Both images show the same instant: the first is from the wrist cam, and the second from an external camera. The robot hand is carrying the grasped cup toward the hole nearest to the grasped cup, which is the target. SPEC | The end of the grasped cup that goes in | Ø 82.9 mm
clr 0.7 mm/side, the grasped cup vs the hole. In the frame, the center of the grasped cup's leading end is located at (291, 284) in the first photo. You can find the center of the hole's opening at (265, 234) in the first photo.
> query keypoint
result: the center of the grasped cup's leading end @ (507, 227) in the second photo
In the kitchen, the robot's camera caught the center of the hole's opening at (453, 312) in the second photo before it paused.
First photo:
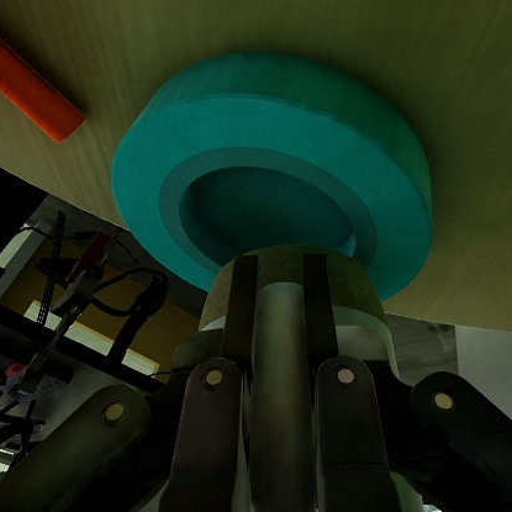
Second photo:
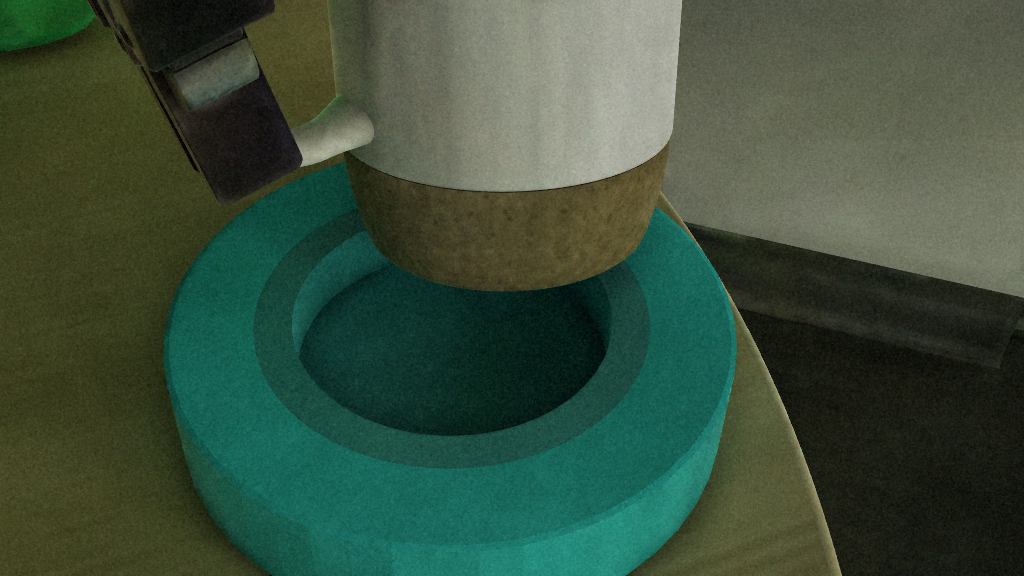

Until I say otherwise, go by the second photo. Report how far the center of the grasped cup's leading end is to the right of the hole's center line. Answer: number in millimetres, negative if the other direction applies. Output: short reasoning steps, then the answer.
Leading end at (507, 227), hole at (453, 312)
Gap along the axis ≈ 9.8 mm
Pushed straight in, it lands at (506, 254)
Its miss has a component of 52.8 px right
Scale that way ≈ 3.68 px/mm
Offset = 52.8 / 3.68 = 14.3 mm
So: 14.3

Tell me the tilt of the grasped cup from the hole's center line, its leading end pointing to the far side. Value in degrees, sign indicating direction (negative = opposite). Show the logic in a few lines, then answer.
If it were straight, the grasped cup would be seen about 50° from end-on
It's seen about 63° from end-on
Its tail end leans 63 - 50 = 13° to the far side, so its leading end points to the near side
So: -13

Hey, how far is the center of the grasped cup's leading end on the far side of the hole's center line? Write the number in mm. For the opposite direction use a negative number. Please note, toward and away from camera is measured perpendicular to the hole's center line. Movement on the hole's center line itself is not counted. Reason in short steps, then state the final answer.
The second photo: leading end at (507, 227), hole at (453, 312)
The first photo: leading end at (291, 284), hole at (265, 234)
Let g be the gap along the axis, d the offset away from the second photo's camera, and s the offset to the right in the second photo
s ≈ 14.4 mm
In the second photo it looks 23.2 mm out along the axis: 0.72 g + 0.7 d - 0.02 s = 23.2
In the first photo it looks 19.4 mm across the axis (right is positive): 0.97 d - 0.25 s = 19.4
Solving: g = 9.6 mm, d = 23.7 mm
So: 23.7

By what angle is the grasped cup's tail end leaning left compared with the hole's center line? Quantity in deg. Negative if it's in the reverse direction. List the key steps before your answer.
Leading end at (507, 227)
50 mm back along its center line: (505, 50)
If it were straight, that would be at (511, 71)
The difference has a component of 6.0 px left
At about 4.01 px/mm, that's 6.0 / 4.01 = 1.5 mm
Its tail end leans asin(1.5 / 50) = 2° that way, so its leading end points right
So: 2

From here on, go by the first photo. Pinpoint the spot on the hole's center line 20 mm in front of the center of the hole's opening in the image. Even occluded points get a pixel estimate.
(254, 268)

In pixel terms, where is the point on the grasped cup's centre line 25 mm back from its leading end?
(293, 332)

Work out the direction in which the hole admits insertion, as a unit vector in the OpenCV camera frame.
[0.19, -0.73, 0.65]

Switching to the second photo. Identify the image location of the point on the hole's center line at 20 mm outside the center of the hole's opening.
(452, 256)

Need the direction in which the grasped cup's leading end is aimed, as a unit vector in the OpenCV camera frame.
[0.01, 0.87, 0.49]

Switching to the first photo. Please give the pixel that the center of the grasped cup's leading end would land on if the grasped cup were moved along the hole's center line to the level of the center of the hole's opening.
(294, 268)
